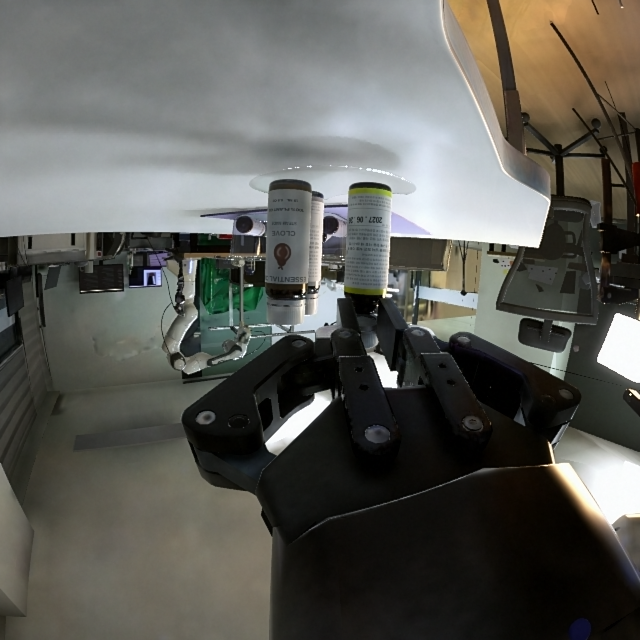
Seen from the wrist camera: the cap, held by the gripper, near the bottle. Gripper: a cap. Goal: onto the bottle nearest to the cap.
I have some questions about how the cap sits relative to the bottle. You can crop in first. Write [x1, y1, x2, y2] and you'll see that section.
[290, 290, 390, 390]
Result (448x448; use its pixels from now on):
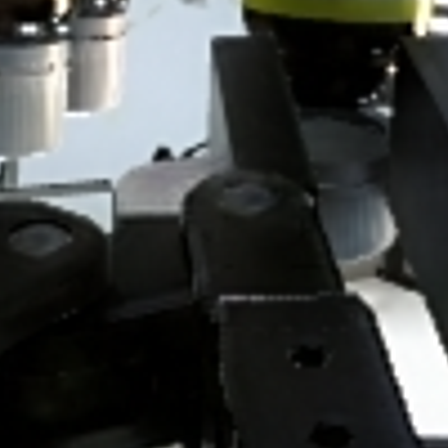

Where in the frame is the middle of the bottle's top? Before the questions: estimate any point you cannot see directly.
x=331, y=97

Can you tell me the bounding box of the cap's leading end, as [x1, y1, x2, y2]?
[234, 97, 407, 162]

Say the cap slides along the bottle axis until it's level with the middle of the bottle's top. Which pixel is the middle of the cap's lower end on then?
x=322, y=98

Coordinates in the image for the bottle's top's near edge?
x=331, y=109

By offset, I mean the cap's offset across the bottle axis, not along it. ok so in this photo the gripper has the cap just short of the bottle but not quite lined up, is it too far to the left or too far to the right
too far to the left

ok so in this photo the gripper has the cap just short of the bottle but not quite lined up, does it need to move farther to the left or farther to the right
farther to the right

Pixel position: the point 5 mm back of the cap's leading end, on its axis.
x=318, y=165

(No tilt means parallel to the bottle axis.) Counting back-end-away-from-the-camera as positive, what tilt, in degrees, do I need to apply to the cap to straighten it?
-11 degrees

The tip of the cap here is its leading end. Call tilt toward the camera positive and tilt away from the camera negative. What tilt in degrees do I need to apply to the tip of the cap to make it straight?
-11°

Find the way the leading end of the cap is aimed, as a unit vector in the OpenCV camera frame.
[0.01, -0.93, -0.38]

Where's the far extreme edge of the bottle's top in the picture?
x=332, y=87

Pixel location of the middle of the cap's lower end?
x=320, y=128

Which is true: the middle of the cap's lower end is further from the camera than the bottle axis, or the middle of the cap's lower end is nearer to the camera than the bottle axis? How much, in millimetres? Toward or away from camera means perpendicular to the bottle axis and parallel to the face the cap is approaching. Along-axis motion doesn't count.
Can't tell exactly from this view: probably between 9.0 mm nearer and 5.0 mm further. I'd look again from closer, or from another side.

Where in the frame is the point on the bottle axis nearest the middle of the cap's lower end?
x=329, y=127

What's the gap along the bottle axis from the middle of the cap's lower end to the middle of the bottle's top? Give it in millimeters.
3.8 mm
